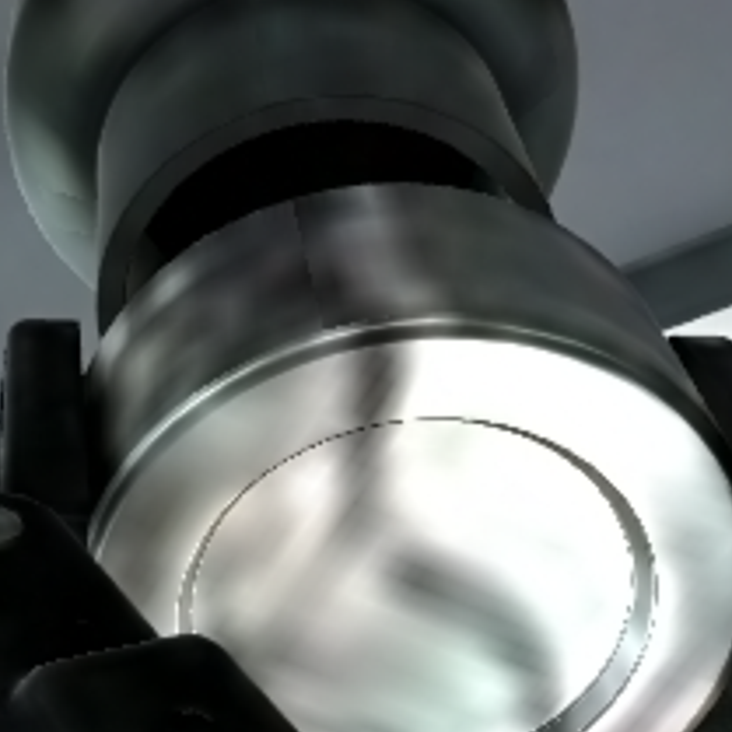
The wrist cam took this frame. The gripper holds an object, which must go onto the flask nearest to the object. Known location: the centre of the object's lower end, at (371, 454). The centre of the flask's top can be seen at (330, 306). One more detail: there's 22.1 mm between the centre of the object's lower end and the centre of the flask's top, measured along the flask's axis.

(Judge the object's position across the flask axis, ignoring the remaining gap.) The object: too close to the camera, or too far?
Too far

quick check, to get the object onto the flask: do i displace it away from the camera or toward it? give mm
toward the camera, 2.5 mm

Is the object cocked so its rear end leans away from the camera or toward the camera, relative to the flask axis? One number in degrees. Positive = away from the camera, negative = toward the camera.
-2

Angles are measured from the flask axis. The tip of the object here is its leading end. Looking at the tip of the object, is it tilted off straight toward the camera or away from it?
Away

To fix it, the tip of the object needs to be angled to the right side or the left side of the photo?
It needs to be angled to the right side.
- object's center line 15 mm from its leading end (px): (399, 555)
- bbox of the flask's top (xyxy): [96, 93, 568, 493]
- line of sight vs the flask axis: 33 deg
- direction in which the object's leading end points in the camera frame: [-0.02, -0.44, 0.90]
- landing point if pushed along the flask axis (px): (342, 324)
